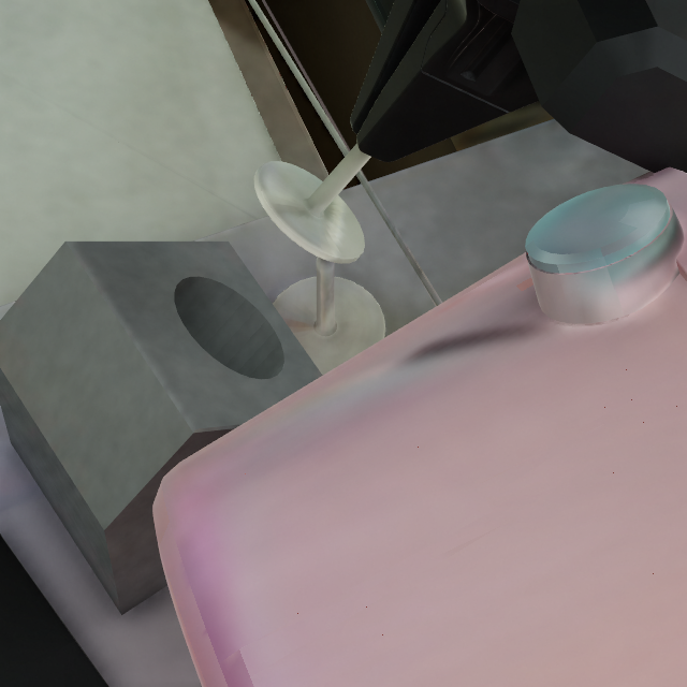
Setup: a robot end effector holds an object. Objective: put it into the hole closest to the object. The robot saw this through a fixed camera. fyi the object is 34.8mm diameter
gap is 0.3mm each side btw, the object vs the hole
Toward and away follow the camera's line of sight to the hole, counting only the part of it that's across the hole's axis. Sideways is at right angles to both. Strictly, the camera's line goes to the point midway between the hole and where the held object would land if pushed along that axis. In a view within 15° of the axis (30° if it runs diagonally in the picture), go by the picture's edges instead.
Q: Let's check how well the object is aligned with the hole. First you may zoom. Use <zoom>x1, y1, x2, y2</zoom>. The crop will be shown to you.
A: <zoom>60, 80, 470, 490</zoom>
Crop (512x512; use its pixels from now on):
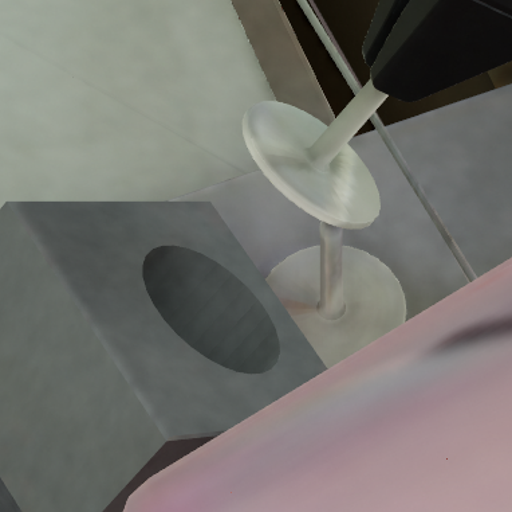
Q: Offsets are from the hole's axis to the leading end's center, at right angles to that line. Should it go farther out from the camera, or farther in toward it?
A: Farther in toward the camera, 11.5 mm.
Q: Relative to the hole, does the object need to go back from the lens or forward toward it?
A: Forward toward the lens, 11.5 mm.
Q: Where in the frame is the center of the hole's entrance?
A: (211, 308)
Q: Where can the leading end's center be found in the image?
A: (308, 168)
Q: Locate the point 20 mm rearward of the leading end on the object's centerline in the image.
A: (366, 102)
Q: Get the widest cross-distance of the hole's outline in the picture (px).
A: 169 px
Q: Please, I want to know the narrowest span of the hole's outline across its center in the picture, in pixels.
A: 82 px
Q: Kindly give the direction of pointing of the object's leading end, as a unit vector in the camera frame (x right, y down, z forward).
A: [-0.60, 0.65, 0.46]
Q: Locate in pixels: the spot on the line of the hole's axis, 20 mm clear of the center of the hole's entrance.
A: (268, 246)
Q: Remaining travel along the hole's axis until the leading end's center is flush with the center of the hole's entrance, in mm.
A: 33.9 mm
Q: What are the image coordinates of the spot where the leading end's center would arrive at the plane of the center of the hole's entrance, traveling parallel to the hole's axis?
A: (213, 275)
